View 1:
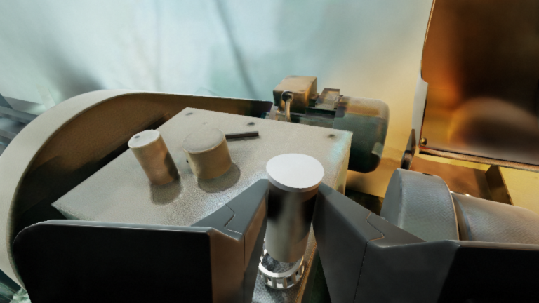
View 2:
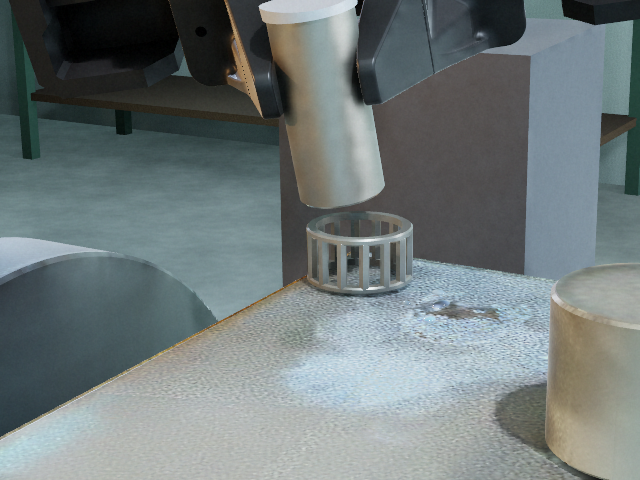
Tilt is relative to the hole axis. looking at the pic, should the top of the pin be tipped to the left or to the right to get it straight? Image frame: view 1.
left
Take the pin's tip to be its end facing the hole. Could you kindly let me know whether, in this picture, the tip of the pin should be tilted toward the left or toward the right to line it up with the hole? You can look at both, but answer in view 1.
The tip should be tilted toward the right.
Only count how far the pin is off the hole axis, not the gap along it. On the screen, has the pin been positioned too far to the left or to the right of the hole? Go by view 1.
It has been positioned too far to the right.
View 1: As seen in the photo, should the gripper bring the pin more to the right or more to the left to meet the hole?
It should bring it more to the left.
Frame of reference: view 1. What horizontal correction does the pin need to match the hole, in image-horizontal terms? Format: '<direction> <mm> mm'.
left 3.9 mm
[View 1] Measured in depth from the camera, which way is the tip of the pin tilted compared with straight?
Toward the camera
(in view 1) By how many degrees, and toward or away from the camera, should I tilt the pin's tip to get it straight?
5 degrees, away from the camera.
